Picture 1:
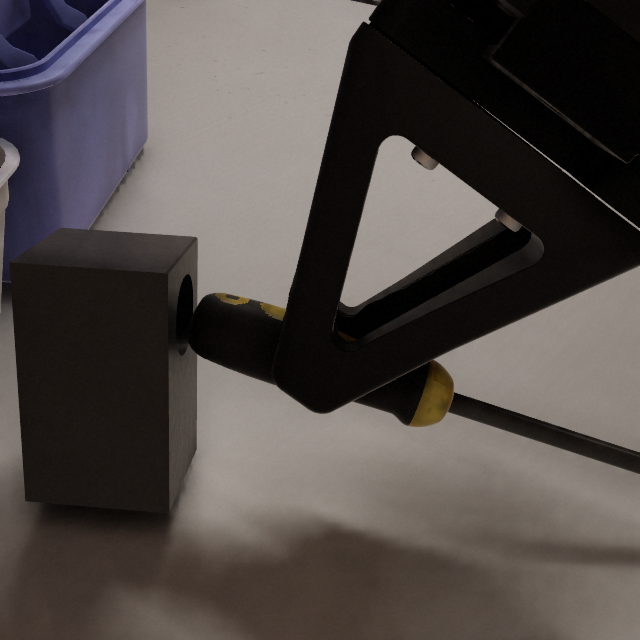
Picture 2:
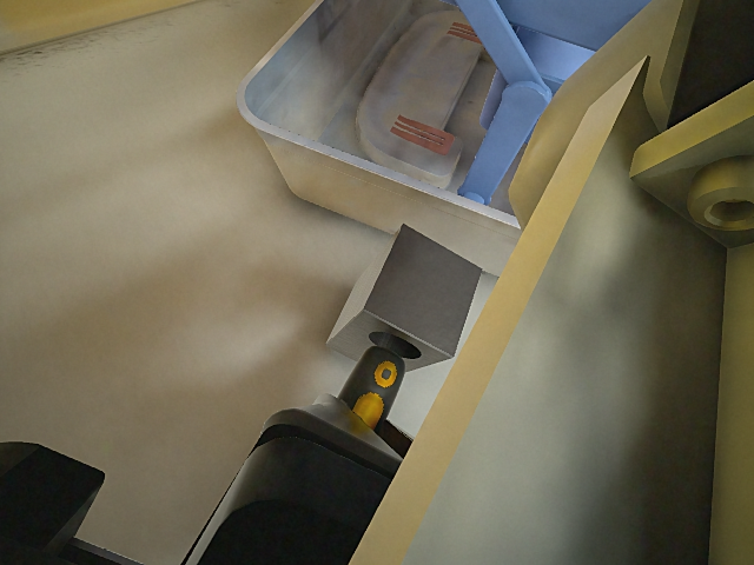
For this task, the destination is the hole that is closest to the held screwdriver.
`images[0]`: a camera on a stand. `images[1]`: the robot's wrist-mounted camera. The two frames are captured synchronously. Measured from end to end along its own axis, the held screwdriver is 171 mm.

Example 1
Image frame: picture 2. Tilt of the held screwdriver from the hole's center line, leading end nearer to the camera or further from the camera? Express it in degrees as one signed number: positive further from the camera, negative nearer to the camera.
-14
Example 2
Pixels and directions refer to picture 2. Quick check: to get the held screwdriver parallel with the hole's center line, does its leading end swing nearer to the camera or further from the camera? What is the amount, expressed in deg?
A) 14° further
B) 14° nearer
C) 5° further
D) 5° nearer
A
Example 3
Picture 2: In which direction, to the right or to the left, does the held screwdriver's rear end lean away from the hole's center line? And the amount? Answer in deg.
4° left
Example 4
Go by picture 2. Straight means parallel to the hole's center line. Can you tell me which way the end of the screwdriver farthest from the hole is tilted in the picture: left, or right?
Left
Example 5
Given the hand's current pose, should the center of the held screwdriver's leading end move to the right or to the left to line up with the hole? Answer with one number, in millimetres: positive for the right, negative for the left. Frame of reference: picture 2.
+1
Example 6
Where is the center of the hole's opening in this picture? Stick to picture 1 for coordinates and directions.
[185, 314]
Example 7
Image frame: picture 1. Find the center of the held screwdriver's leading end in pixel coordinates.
[192, 318]
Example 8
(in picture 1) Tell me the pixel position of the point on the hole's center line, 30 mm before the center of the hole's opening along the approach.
[313, 324]
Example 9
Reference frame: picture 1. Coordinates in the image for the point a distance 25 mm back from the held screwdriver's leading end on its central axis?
[294, 351]
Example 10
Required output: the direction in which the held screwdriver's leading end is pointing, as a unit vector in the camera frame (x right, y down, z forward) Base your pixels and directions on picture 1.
[-0.95, -0.31, -0.02]
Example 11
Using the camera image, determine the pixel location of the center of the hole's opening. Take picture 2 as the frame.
[394, 345]
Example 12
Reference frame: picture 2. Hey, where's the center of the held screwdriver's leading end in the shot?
[390, 350]
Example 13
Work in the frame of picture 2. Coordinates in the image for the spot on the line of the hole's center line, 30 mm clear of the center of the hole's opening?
[358, 434]
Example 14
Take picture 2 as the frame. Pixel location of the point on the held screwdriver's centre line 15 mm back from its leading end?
[369, 392]
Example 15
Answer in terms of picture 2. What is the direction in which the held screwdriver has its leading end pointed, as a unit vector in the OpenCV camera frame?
[0.46, -0.87, 0.20]
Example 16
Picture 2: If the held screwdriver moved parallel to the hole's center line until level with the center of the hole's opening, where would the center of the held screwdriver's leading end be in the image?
[392, 345]
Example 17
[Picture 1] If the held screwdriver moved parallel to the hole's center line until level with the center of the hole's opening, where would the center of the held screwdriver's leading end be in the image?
[184, 317]
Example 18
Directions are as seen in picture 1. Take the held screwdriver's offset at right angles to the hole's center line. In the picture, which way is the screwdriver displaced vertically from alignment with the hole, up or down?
Down
